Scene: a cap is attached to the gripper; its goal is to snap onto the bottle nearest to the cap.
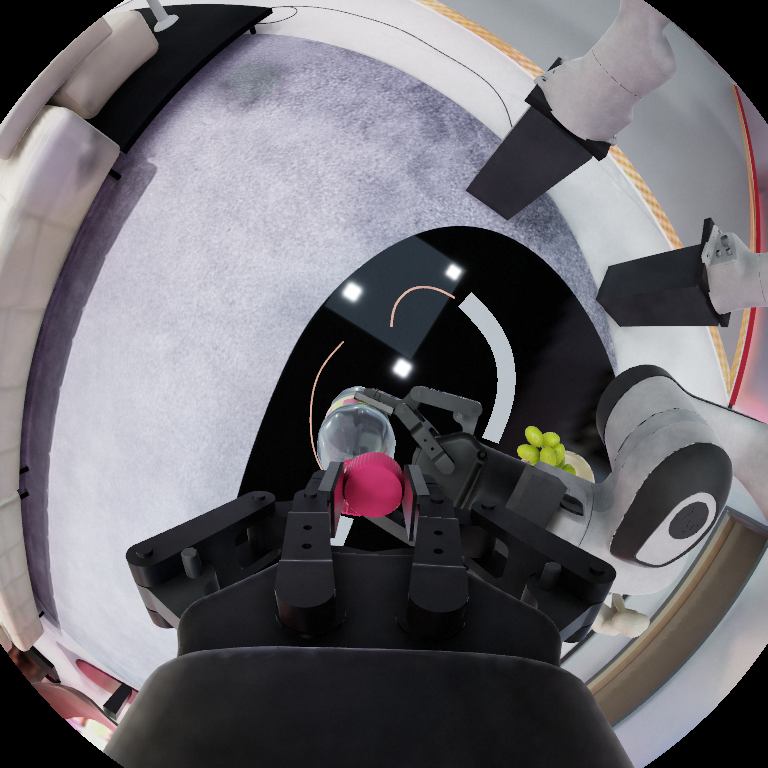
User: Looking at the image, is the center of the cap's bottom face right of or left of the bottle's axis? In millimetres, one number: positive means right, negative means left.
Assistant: 10.4
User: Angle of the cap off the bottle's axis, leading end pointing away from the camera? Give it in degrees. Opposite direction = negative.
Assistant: 1
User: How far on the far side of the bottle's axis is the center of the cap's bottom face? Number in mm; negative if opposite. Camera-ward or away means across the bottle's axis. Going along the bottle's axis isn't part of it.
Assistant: -11.9
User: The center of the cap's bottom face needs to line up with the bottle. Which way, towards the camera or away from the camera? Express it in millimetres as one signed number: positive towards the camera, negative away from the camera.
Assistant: -11.9
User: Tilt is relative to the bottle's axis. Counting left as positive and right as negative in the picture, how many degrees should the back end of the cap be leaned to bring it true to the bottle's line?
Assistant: -4°
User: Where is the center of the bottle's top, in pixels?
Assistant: (355,497)
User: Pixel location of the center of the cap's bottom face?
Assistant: (373,479)
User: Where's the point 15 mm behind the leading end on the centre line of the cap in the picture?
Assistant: (373,491)
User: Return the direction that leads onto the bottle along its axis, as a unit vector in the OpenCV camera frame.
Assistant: [-0.08, -0.13, 0.99]
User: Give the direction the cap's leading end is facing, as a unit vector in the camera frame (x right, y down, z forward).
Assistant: [-0.01, -0.11, 0.99]
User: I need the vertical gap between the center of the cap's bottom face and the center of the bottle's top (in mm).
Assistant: 3.9 mm
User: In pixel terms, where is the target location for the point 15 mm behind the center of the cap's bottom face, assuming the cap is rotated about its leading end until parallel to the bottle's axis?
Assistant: (375,492)
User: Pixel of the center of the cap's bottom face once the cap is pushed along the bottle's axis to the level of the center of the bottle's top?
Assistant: (373,476)
